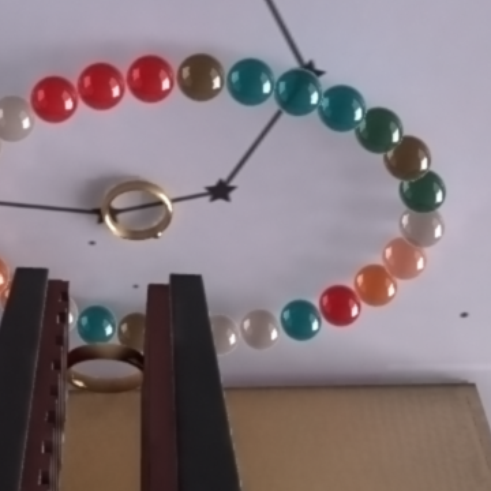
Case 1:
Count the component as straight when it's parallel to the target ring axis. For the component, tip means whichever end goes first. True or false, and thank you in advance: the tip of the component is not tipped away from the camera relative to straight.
True
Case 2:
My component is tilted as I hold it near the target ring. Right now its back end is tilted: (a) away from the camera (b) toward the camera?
a
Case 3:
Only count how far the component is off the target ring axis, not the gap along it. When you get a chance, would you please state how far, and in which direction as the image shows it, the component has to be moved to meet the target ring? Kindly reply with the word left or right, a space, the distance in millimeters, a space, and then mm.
right 5.4 mm
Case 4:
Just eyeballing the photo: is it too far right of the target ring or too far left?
It's too far left.
